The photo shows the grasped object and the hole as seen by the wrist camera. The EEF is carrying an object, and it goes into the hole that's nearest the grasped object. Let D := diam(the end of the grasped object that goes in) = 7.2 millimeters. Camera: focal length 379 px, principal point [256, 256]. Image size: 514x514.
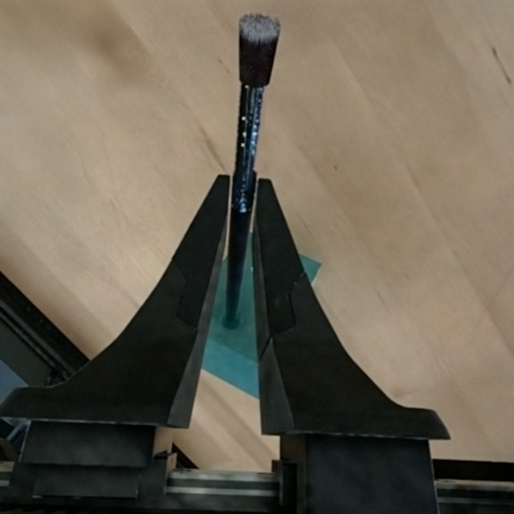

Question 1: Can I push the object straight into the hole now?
Yes. It's lined up and straight, so guide it straight in.
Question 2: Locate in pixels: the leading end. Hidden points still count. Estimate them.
[230, 317]
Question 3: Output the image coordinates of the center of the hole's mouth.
[231, 319]
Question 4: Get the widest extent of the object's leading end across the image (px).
13 px
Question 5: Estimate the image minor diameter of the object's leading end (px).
12 px
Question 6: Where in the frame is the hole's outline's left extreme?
[220, 318]
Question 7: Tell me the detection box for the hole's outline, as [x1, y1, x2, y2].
[220, 309, 242, 329]
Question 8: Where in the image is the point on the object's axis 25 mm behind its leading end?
[233, 292]
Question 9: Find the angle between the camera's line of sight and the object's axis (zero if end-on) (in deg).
26°
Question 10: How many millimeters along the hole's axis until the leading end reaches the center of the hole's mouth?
3 mm
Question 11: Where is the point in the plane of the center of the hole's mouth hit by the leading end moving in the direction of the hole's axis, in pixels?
[230, 320]
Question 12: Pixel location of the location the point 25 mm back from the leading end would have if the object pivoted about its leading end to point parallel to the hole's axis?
[232, 292]
